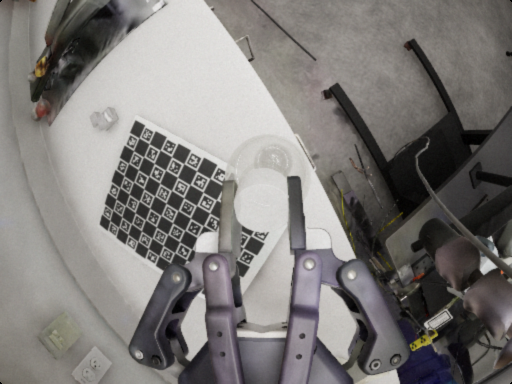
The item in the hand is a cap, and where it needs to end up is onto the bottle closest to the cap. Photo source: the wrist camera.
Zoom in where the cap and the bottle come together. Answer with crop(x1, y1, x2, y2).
crop(200, 130, 320, 250)
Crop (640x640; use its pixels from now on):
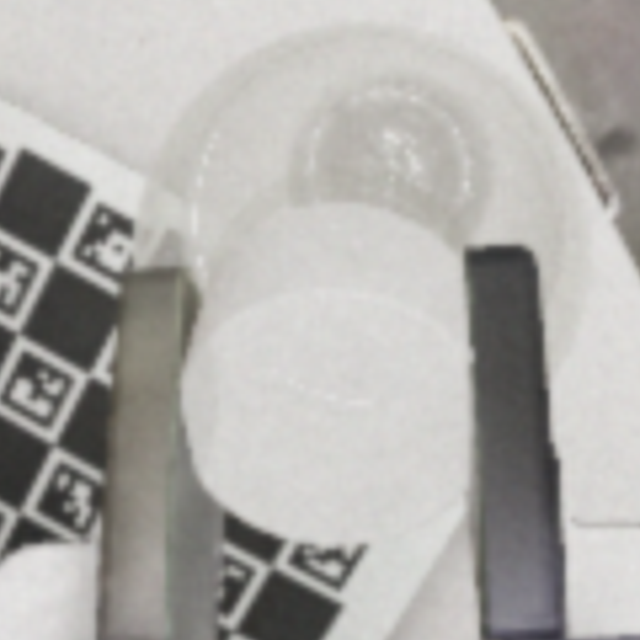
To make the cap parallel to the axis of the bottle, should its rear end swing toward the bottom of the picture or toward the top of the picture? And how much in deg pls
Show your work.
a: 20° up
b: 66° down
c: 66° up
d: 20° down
Leading end at [340, 331]
10 mm back along its center line: [336, 384]
If it were straight, that would be at [333, 351]
The difference has a component of 33.9 px toward the bottom of the picture
At about 10.06 px/mm, that's 33.9 / 10.06 = 3.4 mm
Its rear end leans asin(3.4 / 10) = 20° that way, so its leading end points toward the top of the picture
Answer: a
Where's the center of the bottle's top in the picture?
[345, 308]
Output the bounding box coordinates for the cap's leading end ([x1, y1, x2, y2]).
[200, 202, 481, 445]
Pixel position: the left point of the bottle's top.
[201, 305]
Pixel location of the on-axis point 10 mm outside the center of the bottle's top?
[339, 324]
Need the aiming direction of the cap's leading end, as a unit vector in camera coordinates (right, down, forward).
[0.07, -0.51, 0.86]
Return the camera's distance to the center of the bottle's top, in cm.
13.3 cm
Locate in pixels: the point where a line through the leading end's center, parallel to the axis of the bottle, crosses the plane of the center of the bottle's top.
[346, 312]
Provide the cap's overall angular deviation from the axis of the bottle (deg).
20
